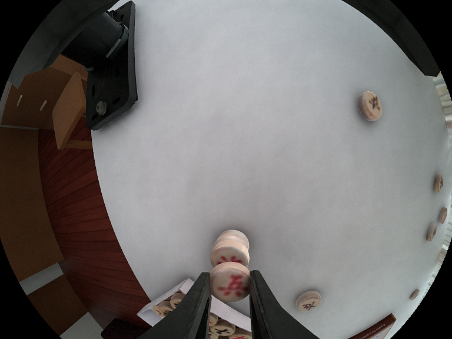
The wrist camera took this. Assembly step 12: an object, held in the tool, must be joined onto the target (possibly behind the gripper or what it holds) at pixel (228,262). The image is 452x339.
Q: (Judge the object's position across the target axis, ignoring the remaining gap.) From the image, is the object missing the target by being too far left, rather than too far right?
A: No
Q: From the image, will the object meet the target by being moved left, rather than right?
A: Yes
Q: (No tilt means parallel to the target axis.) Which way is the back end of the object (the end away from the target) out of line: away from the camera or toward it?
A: Toward it
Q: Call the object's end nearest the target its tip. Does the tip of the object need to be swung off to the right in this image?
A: Yes.
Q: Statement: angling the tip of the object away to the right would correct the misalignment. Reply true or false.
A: true
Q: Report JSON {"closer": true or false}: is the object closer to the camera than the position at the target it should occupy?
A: {"closer": false}
